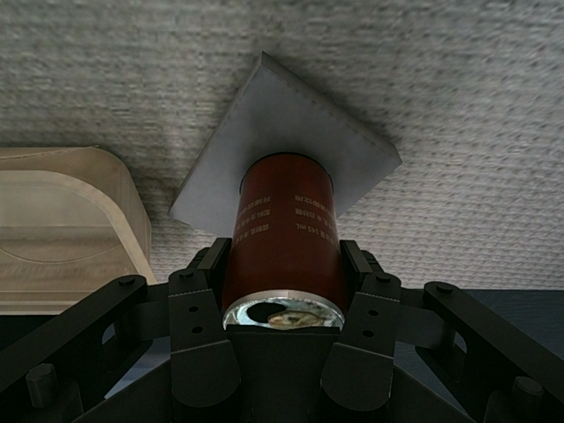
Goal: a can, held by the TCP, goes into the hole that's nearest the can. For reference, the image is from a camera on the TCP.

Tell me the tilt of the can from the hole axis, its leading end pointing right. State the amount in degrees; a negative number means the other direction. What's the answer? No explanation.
1
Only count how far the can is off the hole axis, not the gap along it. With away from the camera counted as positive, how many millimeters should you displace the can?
6 mm
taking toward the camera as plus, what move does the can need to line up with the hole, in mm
-6 mm
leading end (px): [286, 188]
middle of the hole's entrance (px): [286, 194]
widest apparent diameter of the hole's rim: 94 px
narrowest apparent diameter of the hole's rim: 71 px
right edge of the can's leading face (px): [330, 188]
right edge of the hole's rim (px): [333, 193]
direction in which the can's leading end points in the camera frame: [0.02, -0.69, 0.72]
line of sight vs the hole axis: 42 deg
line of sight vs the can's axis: 40 deg
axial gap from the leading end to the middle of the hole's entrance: 1 mm
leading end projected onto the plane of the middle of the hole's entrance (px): [286, 187]
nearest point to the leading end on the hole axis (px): [286, 195]
